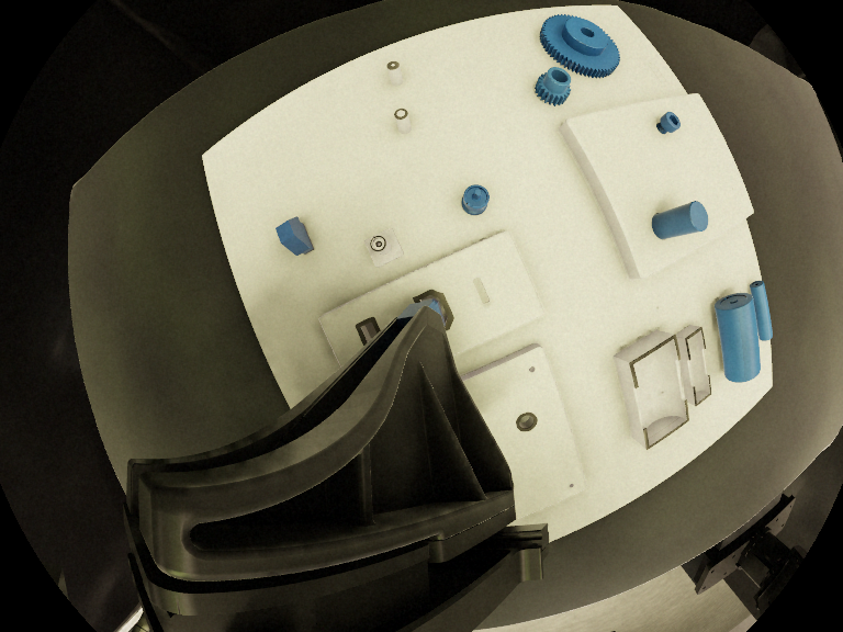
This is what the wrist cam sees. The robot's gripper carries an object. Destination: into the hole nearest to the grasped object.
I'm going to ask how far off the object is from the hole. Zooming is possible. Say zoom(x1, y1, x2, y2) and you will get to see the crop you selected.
zoom(400, 260, 510, 370)
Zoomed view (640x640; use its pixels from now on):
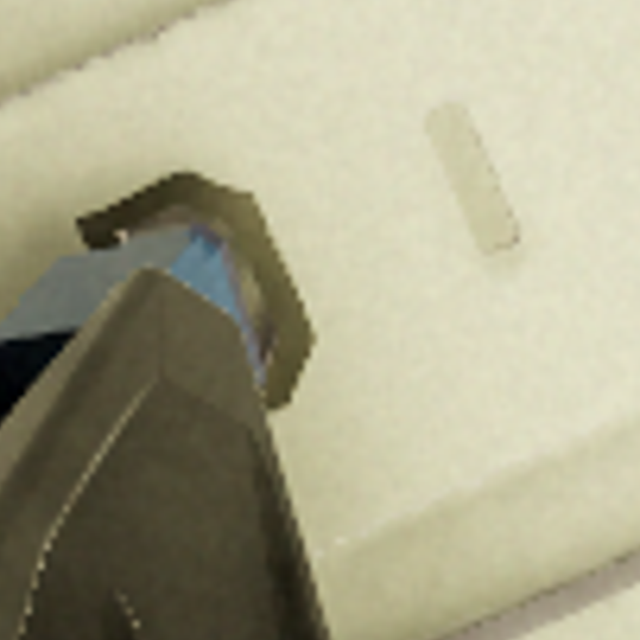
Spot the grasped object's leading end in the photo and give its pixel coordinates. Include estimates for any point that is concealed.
(203, 315)
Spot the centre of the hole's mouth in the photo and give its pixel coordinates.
(205, 302)
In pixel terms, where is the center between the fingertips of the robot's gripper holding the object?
(93, 327)
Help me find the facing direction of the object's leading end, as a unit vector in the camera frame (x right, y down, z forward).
[0.33, -0.40, 0.85]
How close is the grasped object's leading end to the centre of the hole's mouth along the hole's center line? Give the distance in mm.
Hard to tell when looking along the axis: about 8 to 26 mm. A look from the side would help.
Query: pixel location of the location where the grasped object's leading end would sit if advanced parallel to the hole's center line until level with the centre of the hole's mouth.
(208, 303)
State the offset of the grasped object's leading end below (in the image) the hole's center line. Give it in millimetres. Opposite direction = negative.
0.0
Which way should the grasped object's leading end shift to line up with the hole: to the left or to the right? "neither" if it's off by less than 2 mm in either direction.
neither
